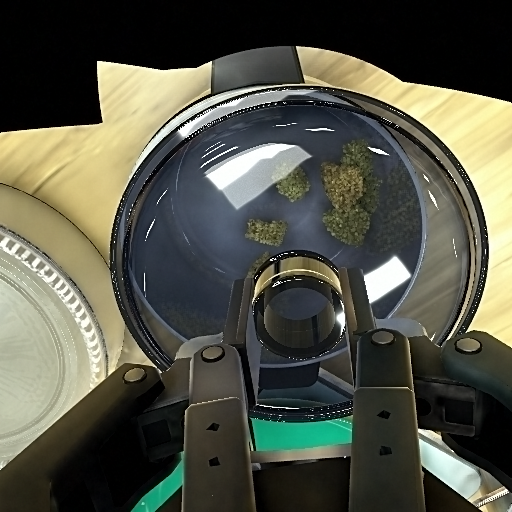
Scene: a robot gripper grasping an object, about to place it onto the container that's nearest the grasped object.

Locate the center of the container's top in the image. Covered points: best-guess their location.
(272, 243)

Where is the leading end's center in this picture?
(296, 274)

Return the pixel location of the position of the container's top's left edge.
(119, 249)

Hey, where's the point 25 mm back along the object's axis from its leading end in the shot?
(299, 314)

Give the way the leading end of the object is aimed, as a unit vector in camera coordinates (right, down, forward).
[0.03, -0.44, 0.90]

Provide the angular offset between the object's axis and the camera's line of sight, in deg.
28°

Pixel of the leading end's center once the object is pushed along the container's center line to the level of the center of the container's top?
(292, 225)

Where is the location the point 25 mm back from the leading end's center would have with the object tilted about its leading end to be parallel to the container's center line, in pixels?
(299, 314)

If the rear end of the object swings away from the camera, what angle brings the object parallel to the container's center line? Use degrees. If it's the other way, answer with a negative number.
0

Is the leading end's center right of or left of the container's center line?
right

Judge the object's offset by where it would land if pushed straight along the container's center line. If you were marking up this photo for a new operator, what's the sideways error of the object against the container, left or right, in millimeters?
Right, 8.6 mm

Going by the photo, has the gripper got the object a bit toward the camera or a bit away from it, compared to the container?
A bit toward the camera, 7.9 mm.

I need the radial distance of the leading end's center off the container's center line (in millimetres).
11.6 mm
